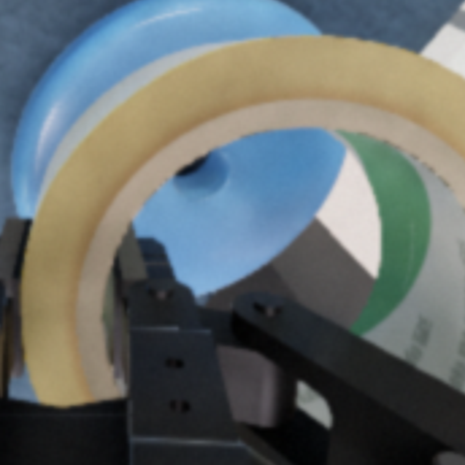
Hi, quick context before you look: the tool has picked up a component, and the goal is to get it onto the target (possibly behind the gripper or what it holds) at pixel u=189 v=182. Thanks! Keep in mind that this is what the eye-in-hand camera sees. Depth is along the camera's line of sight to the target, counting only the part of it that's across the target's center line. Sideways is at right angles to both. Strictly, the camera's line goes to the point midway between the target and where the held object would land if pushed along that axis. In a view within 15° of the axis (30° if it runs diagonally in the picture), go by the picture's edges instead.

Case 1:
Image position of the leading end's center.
[234, 242]

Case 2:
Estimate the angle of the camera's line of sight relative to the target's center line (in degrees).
39°

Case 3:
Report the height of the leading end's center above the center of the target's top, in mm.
25 mm

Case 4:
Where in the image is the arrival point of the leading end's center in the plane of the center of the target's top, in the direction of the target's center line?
[199, 192]

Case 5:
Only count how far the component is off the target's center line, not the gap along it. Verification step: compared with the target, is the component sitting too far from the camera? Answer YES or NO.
YES

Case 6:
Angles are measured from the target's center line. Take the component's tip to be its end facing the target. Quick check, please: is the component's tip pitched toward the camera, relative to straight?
No
